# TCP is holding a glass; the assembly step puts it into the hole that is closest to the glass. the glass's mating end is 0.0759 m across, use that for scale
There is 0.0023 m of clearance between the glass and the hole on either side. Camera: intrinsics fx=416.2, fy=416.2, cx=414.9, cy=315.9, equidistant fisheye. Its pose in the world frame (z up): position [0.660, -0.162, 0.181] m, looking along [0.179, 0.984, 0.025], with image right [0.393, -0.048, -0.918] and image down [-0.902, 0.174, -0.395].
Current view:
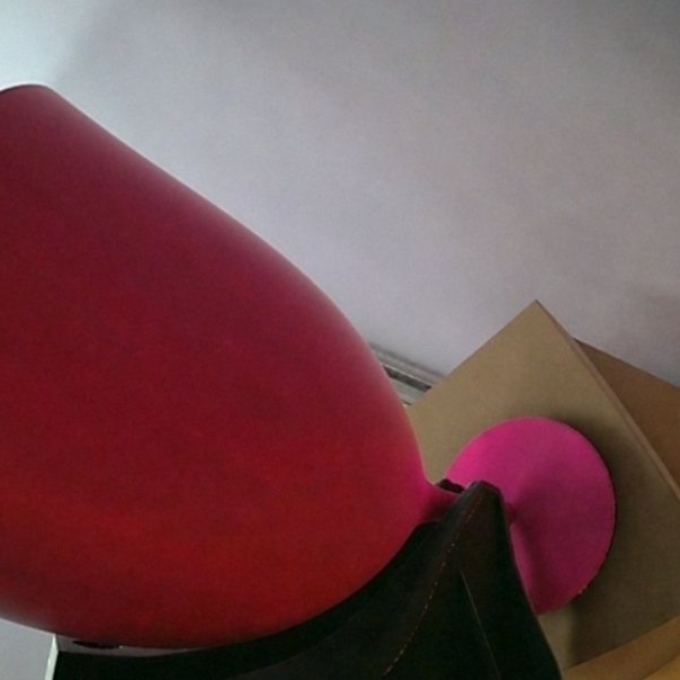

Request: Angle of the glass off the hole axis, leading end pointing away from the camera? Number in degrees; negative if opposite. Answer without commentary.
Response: -1.1

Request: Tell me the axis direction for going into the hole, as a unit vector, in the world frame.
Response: [-0.04, 0.63, -0.77]

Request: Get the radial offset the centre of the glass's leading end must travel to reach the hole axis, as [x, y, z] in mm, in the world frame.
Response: [-1.9, 3.5, 3.0]

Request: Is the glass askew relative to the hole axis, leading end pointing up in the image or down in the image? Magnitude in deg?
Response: Up, 1.3 deg

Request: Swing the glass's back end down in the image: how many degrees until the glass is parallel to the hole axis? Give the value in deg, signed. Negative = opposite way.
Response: -1.3

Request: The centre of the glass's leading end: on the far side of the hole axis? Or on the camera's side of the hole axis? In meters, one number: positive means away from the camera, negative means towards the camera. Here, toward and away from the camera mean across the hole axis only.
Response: -0.0050

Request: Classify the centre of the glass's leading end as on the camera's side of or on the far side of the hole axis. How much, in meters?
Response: Camera's side, 0.0050 m

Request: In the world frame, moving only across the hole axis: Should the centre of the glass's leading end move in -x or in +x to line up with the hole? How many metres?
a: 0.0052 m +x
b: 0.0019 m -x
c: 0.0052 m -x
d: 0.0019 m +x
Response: b

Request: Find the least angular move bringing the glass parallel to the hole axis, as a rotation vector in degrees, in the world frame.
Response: [1, 1, 1]

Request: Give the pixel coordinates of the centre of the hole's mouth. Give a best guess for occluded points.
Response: [517, 518]

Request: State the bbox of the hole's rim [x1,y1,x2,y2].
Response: [437, 421, 616, 617]

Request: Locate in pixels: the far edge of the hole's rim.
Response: [439, 503]

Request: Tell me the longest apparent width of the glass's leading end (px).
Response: 201 px

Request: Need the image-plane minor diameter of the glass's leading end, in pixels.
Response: 175 px

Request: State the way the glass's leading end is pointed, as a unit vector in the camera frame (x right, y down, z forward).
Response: [0.68, 0.43, 0.59]

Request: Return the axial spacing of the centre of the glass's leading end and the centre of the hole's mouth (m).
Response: 0.0104 m

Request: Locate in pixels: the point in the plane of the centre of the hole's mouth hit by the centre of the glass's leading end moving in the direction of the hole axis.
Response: [528, 518]
